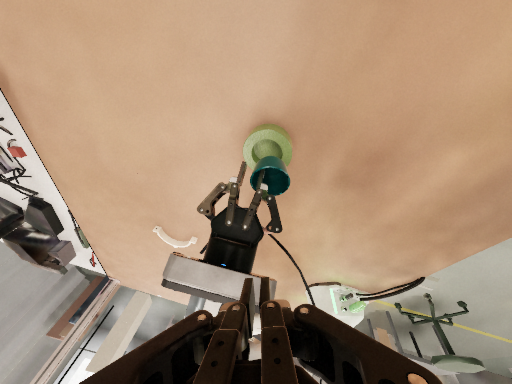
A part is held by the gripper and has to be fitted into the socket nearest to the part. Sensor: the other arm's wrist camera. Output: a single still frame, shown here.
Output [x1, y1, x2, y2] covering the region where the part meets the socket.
[230, 100, 330, 200]
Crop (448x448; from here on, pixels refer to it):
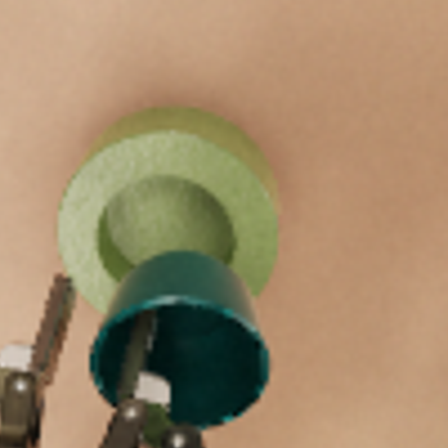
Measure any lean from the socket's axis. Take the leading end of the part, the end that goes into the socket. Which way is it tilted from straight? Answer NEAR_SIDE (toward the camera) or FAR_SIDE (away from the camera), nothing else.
NEAR_SIDE
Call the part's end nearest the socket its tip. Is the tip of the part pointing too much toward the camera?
Yes
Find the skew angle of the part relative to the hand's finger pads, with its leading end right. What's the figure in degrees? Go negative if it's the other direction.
-8
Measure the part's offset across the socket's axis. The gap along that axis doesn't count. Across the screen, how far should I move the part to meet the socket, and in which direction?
12.4 mm to the left
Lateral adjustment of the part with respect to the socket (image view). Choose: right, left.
Left
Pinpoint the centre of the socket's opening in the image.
[164, 243]
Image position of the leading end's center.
[183, 295]
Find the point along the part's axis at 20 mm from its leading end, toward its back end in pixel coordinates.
[181, 327]
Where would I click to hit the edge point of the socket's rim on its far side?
[151, 302]
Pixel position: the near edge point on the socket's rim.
[179, 177]
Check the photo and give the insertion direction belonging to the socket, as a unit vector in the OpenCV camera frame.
[0.17, -0.62, 0.77]
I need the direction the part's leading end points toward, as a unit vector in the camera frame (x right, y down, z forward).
[0.09, -0.71, 0.70]
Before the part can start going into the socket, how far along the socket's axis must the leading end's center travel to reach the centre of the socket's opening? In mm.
Can't tell exactly at this size: probably 20 to 56 mm. A closer look would settle it.
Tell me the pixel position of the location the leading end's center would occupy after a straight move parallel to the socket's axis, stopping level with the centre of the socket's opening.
[191, 255]
